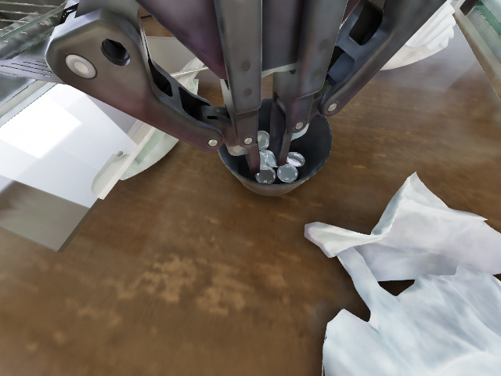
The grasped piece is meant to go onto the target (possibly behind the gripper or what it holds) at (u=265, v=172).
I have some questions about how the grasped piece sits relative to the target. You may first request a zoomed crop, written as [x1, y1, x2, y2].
[210, 120, 310, 220]
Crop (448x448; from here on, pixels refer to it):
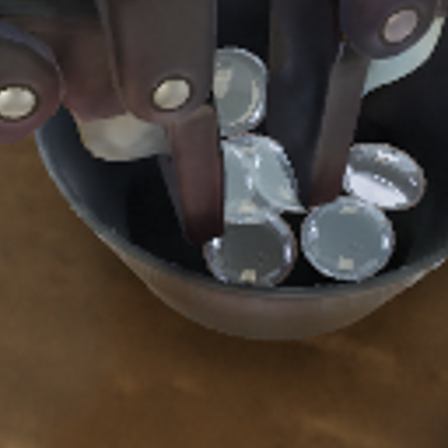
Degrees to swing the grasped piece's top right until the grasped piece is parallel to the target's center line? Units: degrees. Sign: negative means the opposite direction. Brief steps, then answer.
Bottom at (248, 190)
10 mm back along its center line: (246, 155)
If it were straight, that would be at (249, 158)
The difference has a component of 3.3 px left
At about 5.68 px/mm, that's 3.3 / 5.68 = 0.6 mm
Its top leans asin(0.6 / 10) = 3° that way, so its bottom points right
Answer: 3
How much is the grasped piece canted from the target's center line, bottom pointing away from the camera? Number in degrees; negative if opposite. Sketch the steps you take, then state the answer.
If it were straight, the grasped piece would be seen about 35° from end-on
It's seen about 39° from end-on
Its top leans 39 - 35 = 4° away from the camera, so its bottom points towards the camera
Answer: -4
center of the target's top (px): (251, 234)
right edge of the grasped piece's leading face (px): (296, 191)
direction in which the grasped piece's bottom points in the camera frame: [0.10, 0.50, 0.86]
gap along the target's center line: 12.1 mm
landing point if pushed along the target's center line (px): (246, 225)
